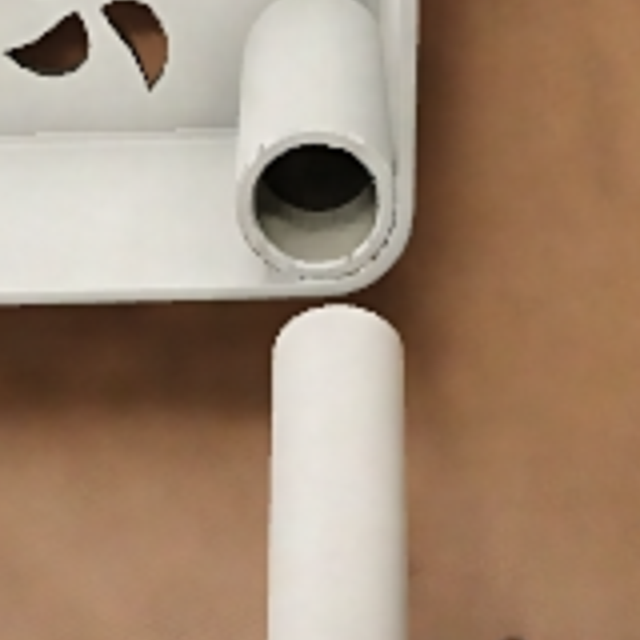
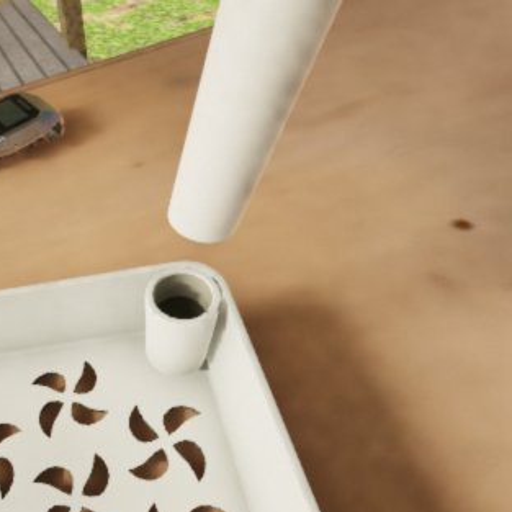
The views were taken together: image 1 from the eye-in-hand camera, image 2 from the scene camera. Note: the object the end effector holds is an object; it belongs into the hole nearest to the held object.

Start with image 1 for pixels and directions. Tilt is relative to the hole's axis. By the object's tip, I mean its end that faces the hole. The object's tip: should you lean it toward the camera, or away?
away
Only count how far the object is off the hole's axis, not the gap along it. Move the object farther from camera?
No
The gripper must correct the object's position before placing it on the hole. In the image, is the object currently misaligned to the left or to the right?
To the right
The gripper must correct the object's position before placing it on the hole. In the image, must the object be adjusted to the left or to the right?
To the left
